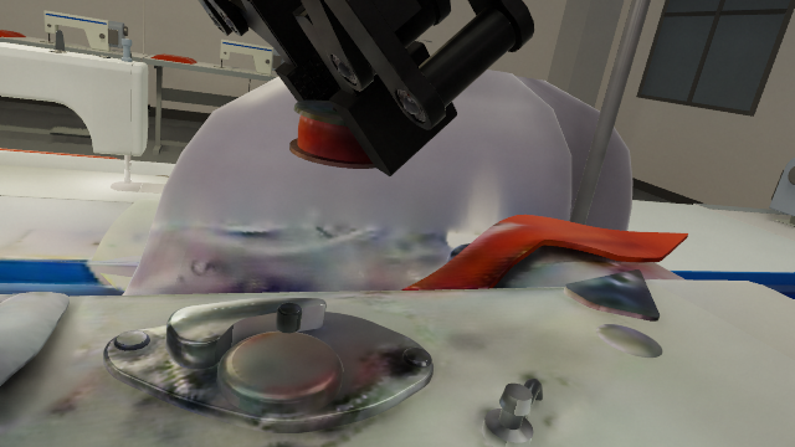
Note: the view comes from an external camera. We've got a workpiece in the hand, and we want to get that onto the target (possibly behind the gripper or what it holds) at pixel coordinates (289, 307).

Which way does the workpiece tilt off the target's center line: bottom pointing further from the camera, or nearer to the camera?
further
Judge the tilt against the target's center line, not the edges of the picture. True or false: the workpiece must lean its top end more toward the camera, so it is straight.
False
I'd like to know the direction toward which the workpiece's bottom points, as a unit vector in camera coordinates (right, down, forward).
[-0.15, 0.91, 0.38]
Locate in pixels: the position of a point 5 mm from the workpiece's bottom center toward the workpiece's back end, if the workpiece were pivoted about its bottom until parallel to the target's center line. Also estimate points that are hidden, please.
(343, 130)
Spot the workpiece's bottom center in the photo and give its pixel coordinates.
(340, 153)
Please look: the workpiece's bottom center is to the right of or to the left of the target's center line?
right
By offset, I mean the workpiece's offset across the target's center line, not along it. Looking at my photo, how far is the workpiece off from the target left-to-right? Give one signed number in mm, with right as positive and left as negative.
+7 mm
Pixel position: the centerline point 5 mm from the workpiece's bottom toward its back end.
(342, 130)
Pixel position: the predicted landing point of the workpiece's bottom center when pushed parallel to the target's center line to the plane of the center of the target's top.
(321, 299)
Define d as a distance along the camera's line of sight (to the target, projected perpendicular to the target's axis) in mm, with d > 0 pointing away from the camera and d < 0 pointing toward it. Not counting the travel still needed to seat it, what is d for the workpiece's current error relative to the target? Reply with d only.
5
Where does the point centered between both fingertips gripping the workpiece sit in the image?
(379, 119)
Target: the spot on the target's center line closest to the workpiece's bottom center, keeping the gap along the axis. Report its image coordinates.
(306, 154)
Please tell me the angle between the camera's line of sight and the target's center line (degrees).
61°
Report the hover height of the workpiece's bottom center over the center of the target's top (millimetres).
35 mm
